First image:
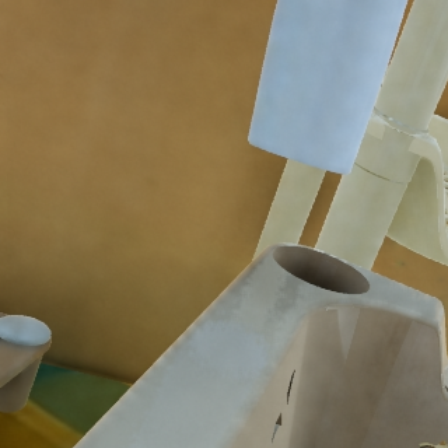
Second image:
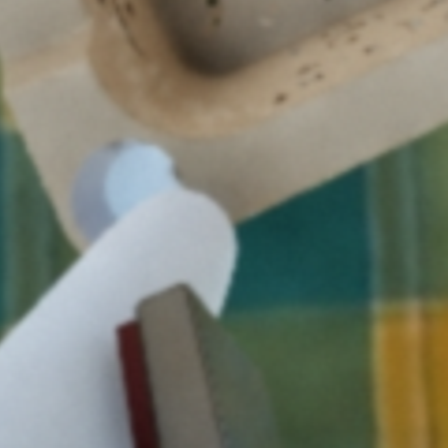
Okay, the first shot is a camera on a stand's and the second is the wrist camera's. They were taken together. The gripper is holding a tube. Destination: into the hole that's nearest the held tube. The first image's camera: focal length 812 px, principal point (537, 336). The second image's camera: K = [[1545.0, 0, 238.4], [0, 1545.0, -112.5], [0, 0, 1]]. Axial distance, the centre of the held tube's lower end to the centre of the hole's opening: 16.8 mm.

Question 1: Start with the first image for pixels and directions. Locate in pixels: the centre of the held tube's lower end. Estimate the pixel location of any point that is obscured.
(299, 158)
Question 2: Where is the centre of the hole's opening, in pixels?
(322, 270)
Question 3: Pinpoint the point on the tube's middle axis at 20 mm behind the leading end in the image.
(336, 24)
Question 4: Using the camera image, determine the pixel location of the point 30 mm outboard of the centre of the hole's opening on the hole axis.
(390, 97)
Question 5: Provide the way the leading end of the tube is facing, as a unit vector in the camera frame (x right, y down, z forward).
[-0.32, 0.93, 0.18]
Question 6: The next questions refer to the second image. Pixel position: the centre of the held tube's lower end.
(180, 246)
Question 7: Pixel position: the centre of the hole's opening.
(127, 197)
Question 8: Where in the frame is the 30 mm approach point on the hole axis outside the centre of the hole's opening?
(104, 209)
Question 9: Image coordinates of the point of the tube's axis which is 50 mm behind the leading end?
(98, 366)
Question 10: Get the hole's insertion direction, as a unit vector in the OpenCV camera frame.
[0.02, 0.15, 0.99]
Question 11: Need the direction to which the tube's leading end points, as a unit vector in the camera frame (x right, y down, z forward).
[0.12, -0.01, 0.99]
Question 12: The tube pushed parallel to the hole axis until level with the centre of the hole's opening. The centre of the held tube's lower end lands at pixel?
(187, 236)
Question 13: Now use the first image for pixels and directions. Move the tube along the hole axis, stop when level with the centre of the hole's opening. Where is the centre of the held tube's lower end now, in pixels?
(262, 258)
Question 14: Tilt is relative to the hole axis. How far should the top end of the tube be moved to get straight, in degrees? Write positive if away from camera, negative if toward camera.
-9.8°
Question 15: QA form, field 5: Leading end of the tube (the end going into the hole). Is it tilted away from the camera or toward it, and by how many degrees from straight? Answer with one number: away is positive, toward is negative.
-9.8°
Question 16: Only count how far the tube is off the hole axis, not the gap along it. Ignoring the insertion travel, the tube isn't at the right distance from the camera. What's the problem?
It's too close to the camera.
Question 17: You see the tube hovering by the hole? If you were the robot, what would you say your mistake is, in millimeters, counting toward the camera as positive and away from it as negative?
+4.5 mm
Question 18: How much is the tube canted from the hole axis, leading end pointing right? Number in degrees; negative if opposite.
4.9
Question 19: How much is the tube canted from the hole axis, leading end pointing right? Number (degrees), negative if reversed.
4.9
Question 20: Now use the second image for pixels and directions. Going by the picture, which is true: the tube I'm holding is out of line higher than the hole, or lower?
lower
